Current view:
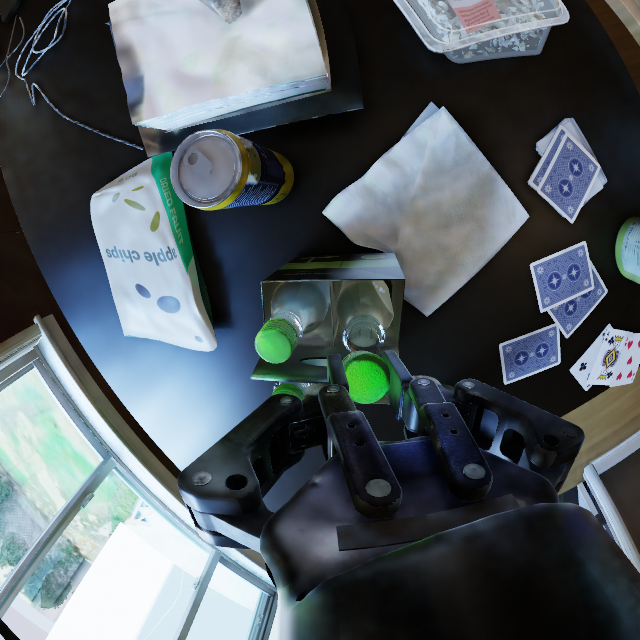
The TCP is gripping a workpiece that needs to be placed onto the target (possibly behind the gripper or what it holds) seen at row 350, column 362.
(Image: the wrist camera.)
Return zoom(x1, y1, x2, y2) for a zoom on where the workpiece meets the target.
zoom(280, 300, 400, 420)
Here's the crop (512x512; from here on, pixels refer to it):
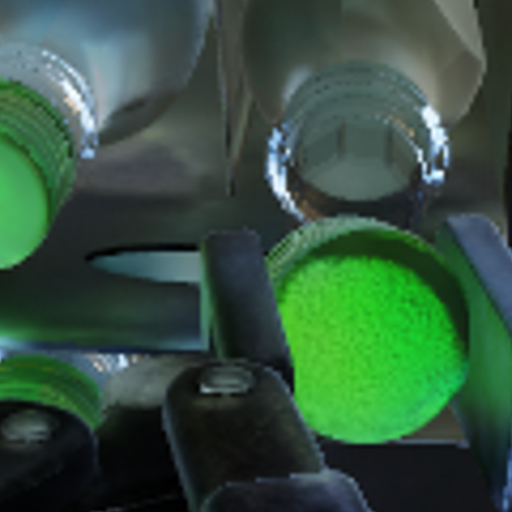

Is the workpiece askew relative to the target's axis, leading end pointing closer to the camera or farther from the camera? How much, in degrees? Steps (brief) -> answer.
Leading end at (345, 317)
10 mm back along its center line: (360, 328)
If it were straight, that would be at (342, 360)
The difference has a component of 27.9 px closer to the camera
At about 7.0 px/mm, that's 27.9 / 7.0 = 4.0 mm
Its rear end leans asin(4.0 / 10) = 24° that way, so its leading end points farther from the camera
Answer: farther, 24°

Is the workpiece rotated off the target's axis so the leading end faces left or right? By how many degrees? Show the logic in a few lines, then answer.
Leading end at (345, 317)
10 mm back along its center line: (360, 328)
If it were straight, that would be at (342, 360)
The difference has a component of 15.3 px right
At about 8.32 px/mm, that's 15.3 / 8.32 = 1.8 mm
Its rear end leans asin(1.8 / 10) = 10° that way, so its leading end points left
Answer: left, 10°
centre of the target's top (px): (354, 217)
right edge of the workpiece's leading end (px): (444, 320)
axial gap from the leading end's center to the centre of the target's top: 26.9 mm
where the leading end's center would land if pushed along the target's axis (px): (351, 220)
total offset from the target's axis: 0.6 mm
